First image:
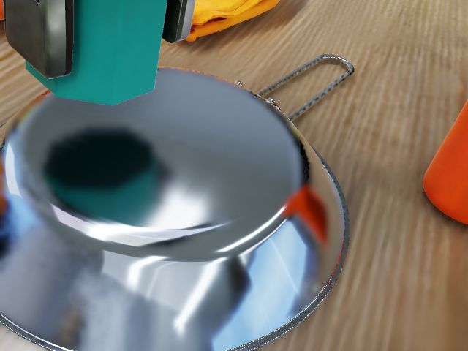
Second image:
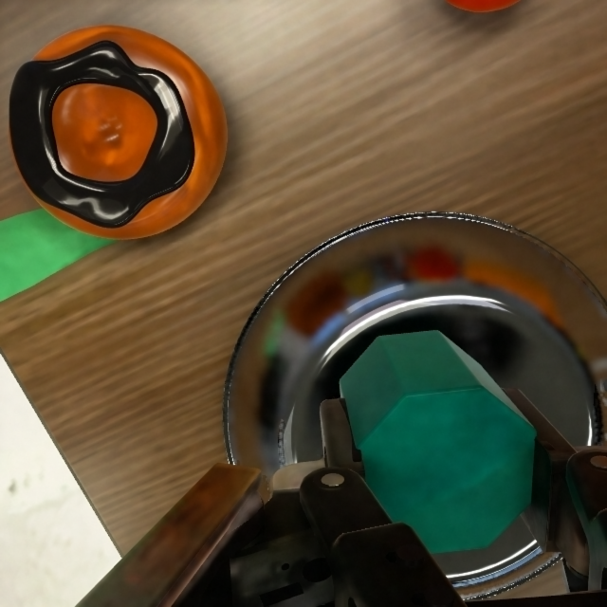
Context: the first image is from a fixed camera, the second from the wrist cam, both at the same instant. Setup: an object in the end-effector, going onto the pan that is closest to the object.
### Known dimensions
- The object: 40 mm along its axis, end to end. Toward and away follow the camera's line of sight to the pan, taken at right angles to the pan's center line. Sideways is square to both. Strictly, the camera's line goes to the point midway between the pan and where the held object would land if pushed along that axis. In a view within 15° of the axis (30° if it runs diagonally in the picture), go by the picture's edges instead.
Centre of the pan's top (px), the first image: (163, 137)
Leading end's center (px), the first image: (95, 67)
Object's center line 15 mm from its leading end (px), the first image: (97, 23)
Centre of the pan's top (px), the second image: (438, 451)
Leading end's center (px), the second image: (411, 399)
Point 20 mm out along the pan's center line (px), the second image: (451, 481)
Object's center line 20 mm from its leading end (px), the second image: (427, 432)
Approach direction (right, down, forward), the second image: [0.02, -0.18, 0.98]
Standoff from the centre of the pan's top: 17.5 mm
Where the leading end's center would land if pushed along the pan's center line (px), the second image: (403, 380)
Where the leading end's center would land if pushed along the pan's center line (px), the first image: (97, 113)

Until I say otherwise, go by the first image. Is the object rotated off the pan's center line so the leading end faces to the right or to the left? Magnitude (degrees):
5° left

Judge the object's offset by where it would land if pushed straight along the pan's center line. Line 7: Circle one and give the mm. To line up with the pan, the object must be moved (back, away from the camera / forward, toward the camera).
Forward, toward the camera, 12.1 mm

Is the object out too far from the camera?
Yes

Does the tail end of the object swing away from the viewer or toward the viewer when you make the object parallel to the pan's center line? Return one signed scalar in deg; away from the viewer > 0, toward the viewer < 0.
2

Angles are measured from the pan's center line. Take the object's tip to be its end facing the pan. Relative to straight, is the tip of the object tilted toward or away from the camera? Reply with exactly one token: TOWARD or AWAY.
AWAY
